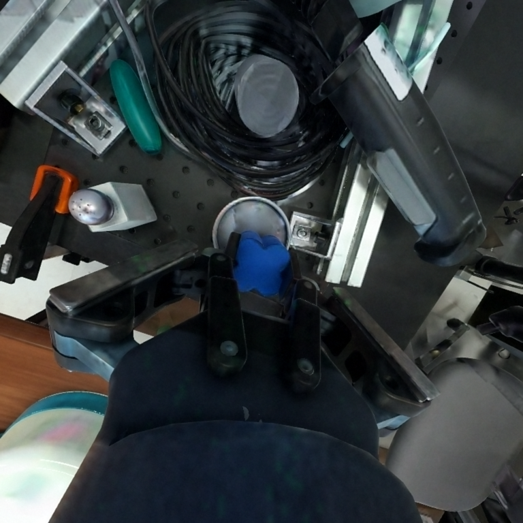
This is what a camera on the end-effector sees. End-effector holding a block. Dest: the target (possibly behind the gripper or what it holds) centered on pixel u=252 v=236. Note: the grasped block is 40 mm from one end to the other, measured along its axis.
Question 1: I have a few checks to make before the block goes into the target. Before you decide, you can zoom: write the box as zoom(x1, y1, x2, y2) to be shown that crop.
zoom(160, 180, 330, 350)
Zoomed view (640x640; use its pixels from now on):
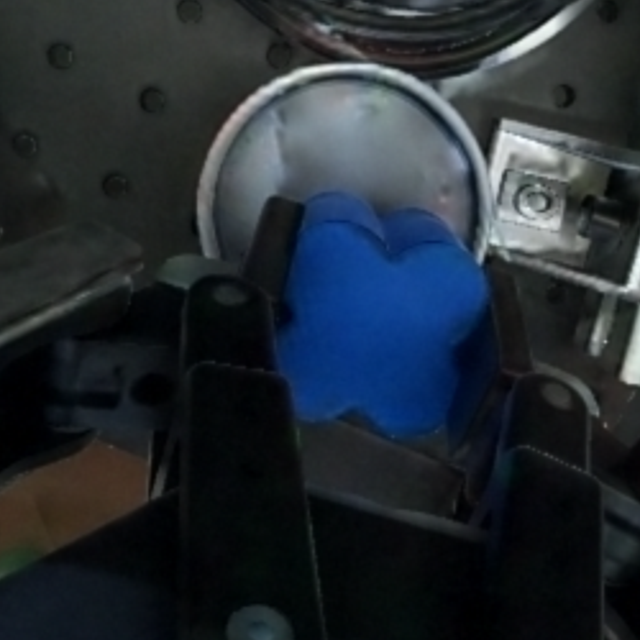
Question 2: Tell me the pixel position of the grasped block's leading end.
(363, 281)
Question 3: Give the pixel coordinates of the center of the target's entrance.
(348, 214)
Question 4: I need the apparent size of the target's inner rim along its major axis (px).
265 px
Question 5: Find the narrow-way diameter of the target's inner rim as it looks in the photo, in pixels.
261 px
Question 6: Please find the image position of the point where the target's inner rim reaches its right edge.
(477, 212)
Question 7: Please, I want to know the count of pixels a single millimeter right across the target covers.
4.6
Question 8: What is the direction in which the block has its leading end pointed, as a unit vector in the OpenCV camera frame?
[-0.06, -0.26, 0.96]
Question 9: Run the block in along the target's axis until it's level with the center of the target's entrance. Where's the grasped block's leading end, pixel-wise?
(362, 279)
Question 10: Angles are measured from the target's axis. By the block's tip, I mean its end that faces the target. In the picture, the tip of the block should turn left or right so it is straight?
left
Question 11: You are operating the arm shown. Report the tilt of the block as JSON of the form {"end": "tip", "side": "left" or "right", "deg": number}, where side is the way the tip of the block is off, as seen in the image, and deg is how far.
{"end": "tip", "side": "right", "deg": 3}
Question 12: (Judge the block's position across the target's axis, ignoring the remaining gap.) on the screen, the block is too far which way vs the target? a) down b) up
a
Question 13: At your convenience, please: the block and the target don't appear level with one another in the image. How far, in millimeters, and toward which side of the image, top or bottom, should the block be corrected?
Toward the top, 14.6 mm
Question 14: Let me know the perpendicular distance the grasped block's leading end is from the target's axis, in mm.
14.9 mm
